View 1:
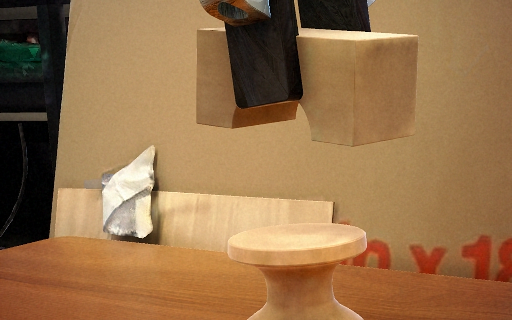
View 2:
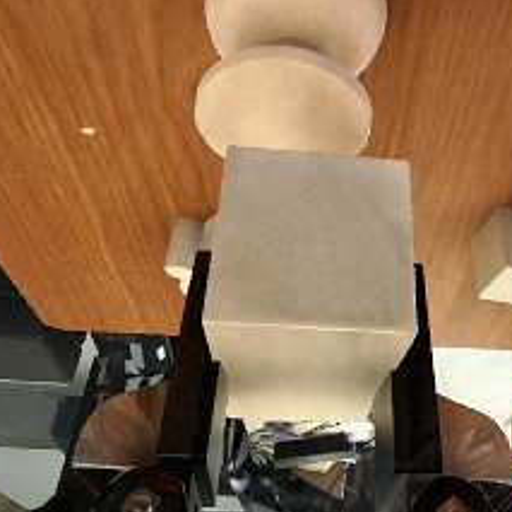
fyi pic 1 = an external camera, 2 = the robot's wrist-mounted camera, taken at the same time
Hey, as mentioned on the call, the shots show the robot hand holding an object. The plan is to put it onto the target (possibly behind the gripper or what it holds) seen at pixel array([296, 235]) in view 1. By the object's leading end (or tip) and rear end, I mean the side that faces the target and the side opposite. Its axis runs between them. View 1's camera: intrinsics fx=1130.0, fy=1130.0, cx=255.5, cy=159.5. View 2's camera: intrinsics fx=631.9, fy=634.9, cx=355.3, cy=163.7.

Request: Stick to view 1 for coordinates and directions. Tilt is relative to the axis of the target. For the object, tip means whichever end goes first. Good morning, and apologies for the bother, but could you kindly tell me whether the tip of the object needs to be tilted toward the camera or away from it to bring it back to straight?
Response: Toward
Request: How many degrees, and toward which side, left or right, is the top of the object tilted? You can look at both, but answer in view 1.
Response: 4 degrees, right
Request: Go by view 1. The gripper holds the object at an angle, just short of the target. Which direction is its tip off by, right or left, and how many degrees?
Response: Left, 4 degrees
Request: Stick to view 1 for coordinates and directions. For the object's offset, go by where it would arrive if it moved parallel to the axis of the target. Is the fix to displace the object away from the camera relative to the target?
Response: No
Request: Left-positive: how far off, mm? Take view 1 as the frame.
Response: -4 mm
